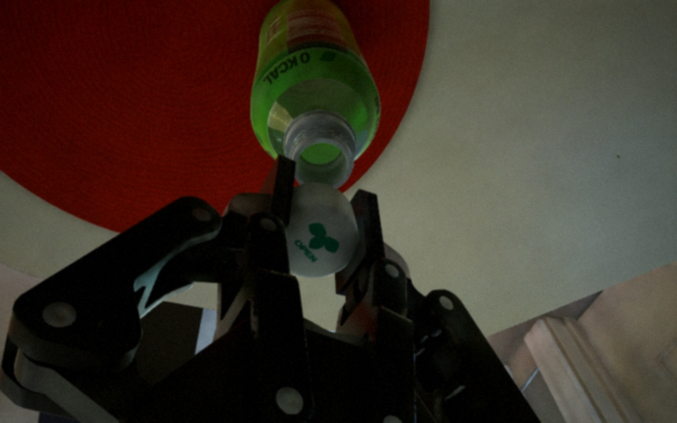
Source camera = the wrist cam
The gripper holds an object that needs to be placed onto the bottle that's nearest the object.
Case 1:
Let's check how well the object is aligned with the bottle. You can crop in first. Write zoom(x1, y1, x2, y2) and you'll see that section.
zoom(220, 80, 420, 280)
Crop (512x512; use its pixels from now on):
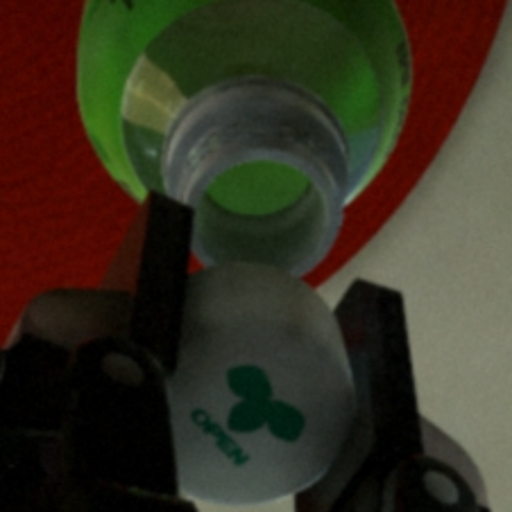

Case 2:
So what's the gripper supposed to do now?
Tilt the object's tail end 3° away from the camera, pivoting on its leading end. Shift the object 6 mm right and 4 mm toward the camera. Then guide it straight on.
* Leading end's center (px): (237, 353)
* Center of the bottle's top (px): (262, 219)
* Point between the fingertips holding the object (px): (245, 290)
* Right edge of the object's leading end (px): (341, 341)
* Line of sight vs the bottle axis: 27°
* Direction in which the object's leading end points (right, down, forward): [-0.10, -0.48, 0.87]
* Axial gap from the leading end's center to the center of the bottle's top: 33 mm
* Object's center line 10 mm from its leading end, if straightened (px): (240, 393)
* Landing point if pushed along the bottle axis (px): (227, 243)
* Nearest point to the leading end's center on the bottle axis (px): (276, 327)
